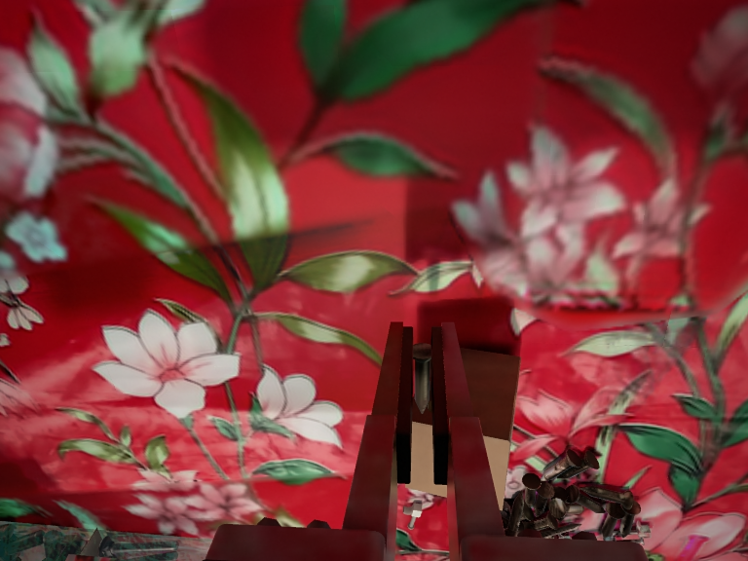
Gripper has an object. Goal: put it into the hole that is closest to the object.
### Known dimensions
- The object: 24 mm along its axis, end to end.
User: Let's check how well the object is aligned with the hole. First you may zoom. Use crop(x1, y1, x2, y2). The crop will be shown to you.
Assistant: crop(350, 300, 520, 470)
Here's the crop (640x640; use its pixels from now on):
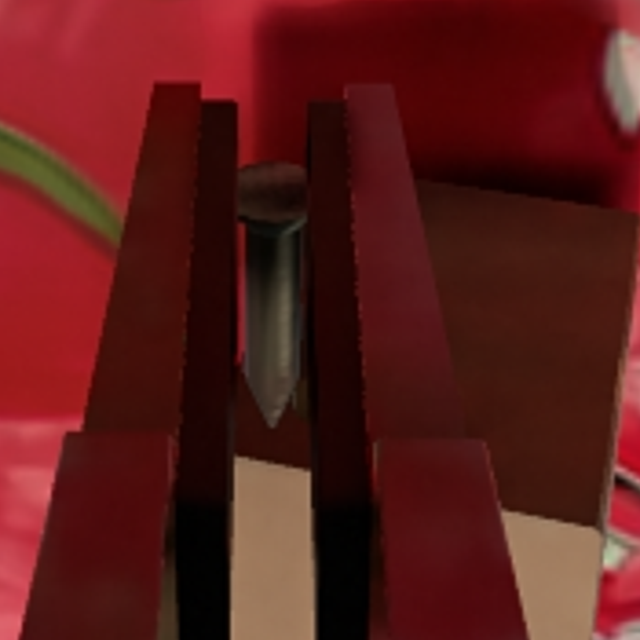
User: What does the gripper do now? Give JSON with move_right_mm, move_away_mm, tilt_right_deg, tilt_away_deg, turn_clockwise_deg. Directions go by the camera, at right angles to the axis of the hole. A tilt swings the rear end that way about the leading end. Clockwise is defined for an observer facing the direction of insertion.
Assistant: {"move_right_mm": 5.5, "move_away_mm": 6.3, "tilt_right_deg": 0, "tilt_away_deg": -1, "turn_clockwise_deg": 0}
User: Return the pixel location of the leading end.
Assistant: (272,425)
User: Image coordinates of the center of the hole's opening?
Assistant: (336,401)
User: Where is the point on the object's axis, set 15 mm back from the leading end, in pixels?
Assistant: (272,283)
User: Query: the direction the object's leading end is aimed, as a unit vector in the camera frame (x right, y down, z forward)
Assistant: [0.04, 0.88, 0.47]
